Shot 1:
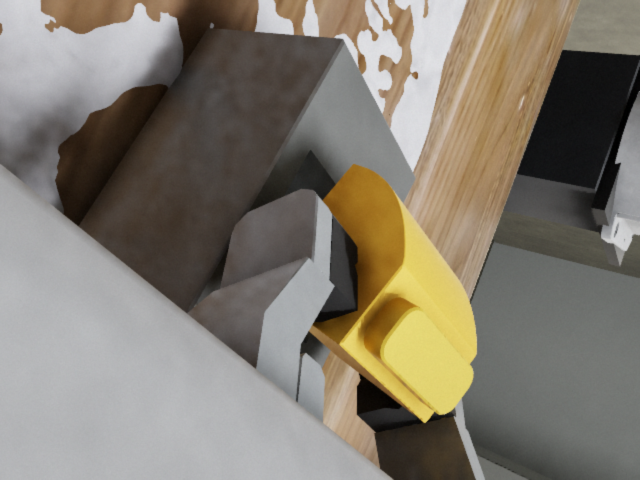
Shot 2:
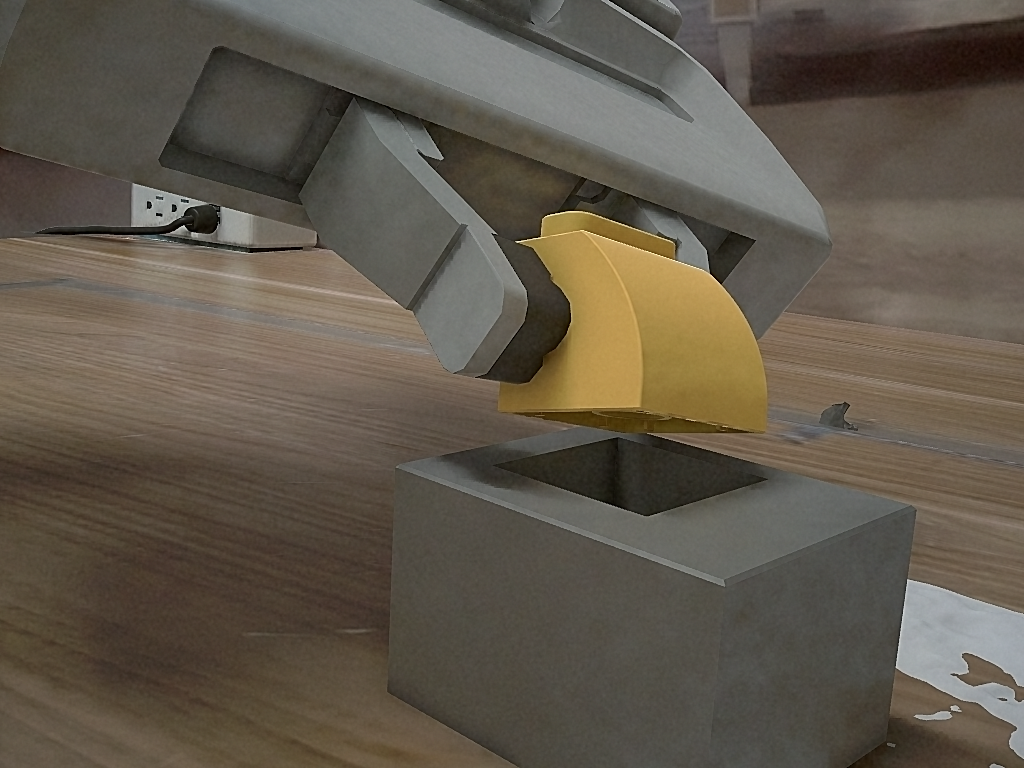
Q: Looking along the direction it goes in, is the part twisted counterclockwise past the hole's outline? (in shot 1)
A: No.
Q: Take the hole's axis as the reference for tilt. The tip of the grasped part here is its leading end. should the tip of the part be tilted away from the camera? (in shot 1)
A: no
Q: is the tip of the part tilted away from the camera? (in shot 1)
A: yes
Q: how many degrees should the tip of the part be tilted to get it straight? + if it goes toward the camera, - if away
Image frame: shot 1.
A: +17°
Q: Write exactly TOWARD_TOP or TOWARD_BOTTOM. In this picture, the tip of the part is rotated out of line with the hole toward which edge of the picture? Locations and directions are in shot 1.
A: TOWARD_TOP
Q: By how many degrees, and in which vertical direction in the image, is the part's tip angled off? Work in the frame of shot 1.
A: 7° up
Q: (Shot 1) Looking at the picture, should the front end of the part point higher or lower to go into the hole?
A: lower
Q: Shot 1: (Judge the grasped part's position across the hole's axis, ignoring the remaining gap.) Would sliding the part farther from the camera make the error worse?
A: Yes
